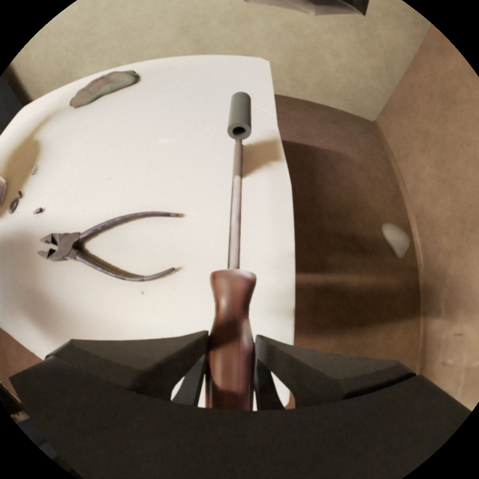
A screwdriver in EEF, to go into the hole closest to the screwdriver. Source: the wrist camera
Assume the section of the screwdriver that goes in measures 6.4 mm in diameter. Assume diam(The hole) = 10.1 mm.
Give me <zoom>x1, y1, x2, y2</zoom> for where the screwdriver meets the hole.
<zoom>200, 100, 300, 200</zoom>
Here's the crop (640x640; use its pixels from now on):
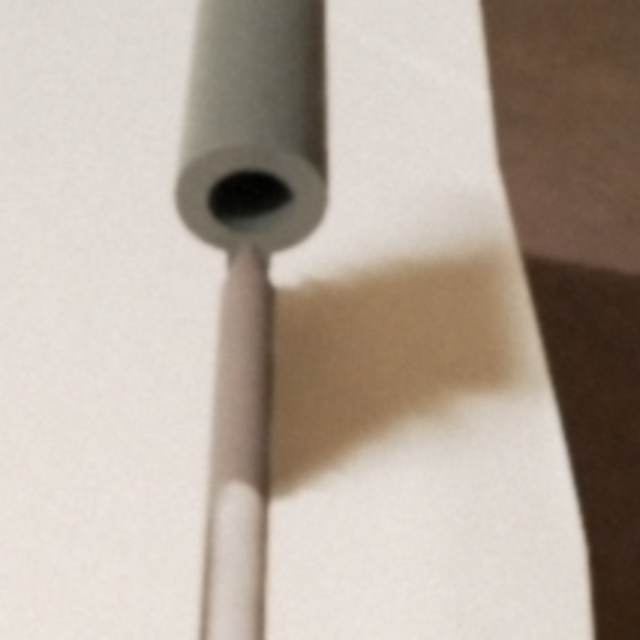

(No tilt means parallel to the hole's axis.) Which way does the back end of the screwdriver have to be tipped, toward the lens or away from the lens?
Away from the lens

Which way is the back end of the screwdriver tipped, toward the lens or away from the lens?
Toward the lens

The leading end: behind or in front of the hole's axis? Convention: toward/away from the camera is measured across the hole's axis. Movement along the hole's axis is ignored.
Behind

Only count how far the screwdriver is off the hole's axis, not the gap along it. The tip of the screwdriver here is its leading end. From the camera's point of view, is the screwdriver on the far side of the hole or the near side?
The far side
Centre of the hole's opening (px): [251, 202]
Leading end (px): [249, 248]
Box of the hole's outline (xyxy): [207, 169, 295, 234]
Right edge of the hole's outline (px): [295, 204]
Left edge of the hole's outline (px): [206, 200]
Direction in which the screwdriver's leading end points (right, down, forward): [0.03, -0.93, 0.36]
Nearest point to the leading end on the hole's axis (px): [249, 224]
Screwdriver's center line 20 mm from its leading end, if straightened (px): [243, 369]
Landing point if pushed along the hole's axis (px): [250, 225]
